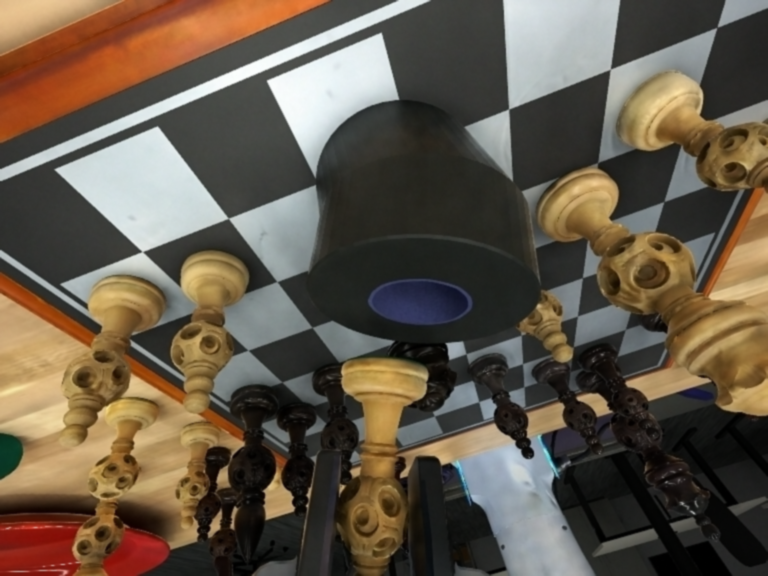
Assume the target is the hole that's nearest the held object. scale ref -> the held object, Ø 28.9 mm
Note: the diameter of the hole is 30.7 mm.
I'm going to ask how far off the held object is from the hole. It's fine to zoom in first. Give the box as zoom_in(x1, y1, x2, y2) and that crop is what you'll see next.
zoom_in(200, 126, 650, 576)
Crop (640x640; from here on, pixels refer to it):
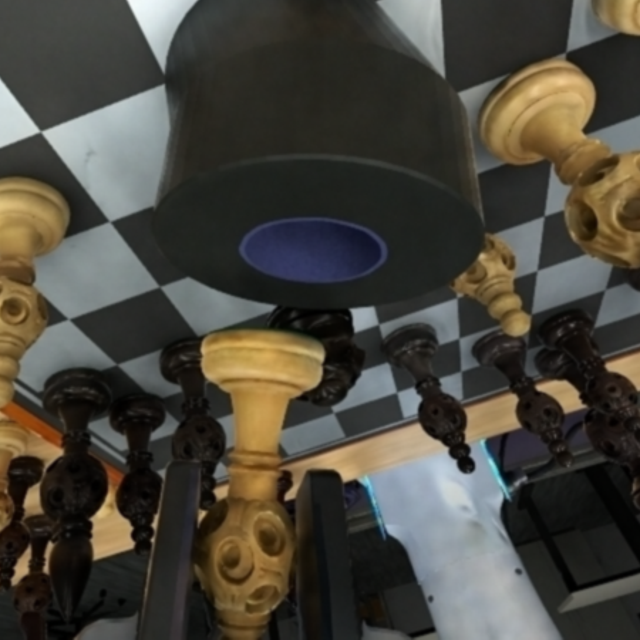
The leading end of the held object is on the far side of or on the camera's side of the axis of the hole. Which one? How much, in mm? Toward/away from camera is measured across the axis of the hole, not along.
Far side, 14.5 mm
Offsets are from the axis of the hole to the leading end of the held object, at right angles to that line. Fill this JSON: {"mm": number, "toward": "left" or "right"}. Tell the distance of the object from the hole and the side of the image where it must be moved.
{"mm": 10.1, "toward": "right"}
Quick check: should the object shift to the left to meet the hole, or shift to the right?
It should shift to the right.
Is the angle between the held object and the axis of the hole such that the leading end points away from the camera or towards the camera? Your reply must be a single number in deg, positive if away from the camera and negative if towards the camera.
-3.1
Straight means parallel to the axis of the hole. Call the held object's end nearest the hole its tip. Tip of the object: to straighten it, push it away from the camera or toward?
Away
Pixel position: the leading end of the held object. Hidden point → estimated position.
(263, 342)
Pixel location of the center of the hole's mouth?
(312, 253)
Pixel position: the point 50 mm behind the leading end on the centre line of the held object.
(247, 594)
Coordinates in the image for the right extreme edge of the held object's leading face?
(324, 345)
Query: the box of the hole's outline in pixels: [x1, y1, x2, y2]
[245, 220, 381, 280]
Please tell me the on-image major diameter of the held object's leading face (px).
122 px
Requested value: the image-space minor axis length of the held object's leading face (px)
29 px
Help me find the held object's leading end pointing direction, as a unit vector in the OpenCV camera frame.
[0.07, -0.90, 0.43]
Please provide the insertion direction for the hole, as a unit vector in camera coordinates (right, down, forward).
[0.08, -0.88, 0.48]
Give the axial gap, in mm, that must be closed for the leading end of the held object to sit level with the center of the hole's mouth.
17.0 mm
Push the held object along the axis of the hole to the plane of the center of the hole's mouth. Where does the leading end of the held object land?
(268, 276)
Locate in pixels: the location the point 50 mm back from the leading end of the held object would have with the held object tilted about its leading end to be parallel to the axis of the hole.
(243, 596)
